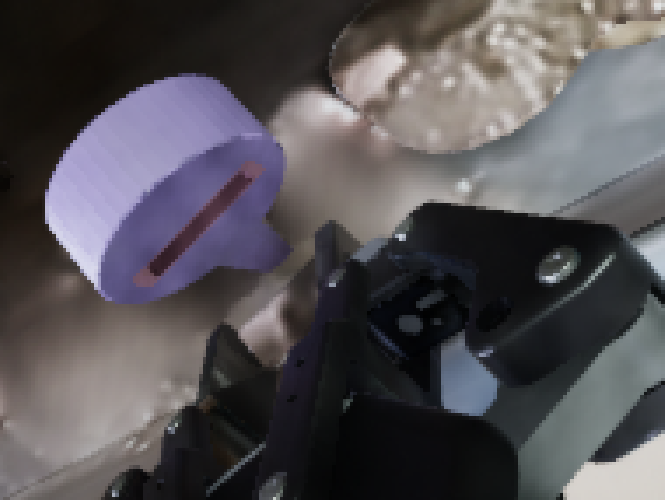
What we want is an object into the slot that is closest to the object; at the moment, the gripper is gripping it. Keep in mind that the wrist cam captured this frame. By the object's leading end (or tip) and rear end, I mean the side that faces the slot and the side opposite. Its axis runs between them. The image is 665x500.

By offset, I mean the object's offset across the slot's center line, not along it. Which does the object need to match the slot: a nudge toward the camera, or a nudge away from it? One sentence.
It needs a nudge toward the camera.

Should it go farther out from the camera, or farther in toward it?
Farther in toward the camera, 15.0 mm.

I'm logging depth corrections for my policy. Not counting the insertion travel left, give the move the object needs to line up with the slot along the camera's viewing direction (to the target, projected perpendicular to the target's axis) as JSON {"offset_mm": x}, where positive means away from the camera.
{"offset_mm": -15.0}

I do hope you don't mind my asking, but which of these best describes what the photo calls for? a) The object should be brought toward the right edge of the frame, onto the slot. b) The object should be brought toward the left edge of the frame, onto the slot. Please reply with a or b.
b

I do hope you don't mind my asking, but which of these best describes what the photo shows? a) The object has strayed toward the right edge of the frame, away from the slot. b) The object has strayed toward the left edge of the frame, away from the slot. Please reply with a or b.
a

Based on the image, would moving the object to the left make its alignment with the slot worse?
No
